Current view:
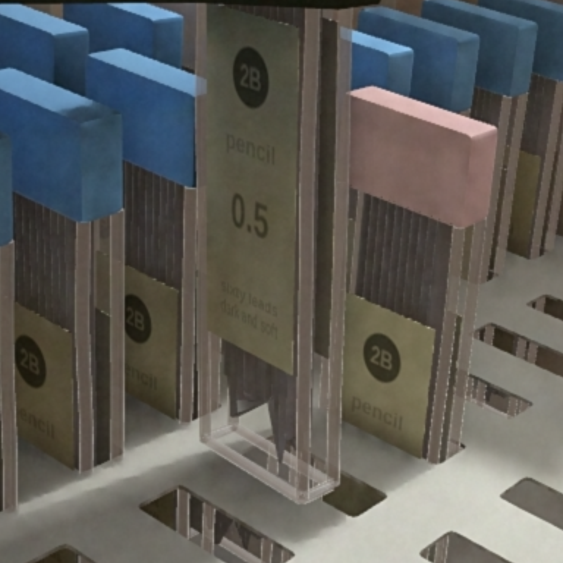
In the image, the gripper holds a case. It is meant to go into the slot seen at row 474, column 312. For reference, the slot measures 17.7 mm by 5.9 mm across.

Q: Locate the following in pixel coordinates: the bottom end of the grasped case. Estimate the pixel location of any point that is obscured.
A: [267, 465]

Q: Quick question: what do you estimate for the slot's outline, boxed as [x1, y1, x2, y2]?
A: [242, 436, 385, 516]

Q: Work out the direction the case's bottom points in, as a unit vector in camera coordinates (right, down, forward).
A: [-0.08, 0.96, 0.28]

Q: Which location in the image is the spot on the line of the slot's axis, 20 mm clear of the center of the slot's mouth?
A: [325, 312]

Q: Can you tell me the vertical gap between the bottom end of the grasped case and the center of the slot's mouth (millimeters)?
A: 2.2 mm

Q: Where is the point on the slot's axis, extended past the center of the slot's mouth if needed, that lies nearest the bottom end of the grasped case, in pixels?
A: [314, 457]

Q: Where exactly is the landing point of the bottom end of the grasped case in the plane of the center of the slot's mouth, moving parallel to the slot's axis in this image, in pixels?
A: [265, 482]

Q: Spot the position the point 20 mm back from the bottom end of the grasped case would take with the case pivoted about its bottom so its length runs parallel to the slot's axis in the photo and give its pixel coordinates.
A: [278, 299]

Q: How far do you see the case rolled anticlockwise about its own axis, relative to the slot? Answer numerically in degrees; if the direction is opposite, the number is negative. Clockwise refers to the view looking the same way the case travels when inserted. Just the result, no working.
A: -6.0

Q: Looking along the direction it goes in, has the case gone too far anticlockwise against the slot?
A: No

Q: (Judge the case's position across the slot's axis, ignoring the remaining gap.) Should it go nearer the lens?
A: No

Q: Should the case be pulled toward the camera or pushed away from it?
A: pushed

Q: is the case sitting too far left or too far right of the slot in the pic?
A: too far left

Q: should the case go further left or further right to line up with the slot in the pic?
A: further right

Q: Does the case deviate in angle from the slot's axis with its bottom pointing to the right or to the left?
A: right

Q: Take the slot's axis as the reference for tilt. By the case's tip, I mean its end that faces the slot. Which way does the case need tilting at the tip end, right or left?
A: Left

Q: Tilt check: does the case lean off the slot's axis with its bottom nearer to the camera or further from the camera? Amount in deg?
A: nearer, 2.6 degrees

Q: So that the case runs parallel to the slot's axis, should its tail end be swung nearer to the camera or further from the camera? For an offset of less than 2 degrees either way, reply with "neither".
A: nearer
